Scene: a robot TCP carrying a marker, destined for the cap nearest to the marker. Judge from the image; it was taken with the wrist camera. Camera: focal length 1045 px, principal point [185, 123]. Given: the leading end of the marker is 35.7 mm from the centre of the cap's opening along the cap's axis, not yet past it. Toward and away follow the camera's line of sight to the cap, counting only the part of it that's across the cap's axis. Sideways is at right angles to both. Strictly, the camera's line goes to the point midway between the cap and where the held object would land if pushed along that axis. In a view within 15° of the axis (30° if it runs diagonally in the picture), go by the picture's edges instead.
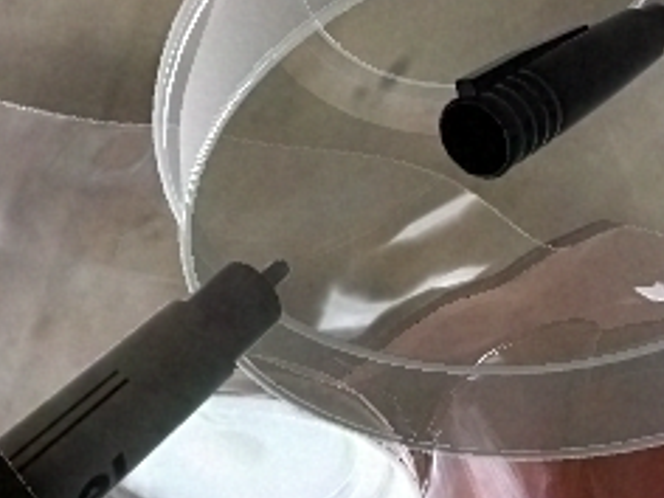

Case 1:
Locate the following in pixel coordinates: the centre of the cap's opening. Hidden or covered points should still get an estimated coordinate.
[473, 139]
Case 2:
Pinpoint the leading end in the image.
[286, 264]
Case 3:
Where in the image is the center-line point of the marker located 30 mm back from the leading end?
[116, 411]
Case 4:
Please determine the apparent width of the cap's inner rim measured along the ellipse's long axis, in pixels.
79 px
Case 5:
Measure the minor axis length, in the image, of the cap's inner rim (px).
58 px
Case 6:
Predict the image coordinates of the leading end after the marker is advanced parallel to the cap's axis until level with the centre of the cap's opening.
[462, 152]
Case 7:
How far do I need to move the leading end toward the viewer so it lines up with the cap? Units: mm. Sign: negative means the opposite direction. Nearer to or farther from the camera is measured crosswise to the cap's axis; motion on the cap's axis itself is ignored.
3
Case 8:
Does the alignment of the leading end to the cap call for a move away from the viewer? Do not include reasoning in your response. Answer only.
No
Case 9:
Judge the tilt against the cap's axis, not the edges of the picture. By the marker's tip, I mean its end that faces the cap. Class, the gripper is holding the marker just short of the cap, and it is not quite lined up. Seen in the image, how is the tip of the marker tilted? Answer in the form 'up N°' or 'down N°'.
up 7°
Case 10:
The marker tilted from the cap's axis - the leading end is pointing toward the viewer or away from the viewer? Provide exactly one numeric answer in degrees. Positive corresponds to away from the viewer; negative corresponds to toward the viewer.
4
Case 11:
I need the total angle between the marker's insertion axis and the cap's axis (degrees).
8 degrees
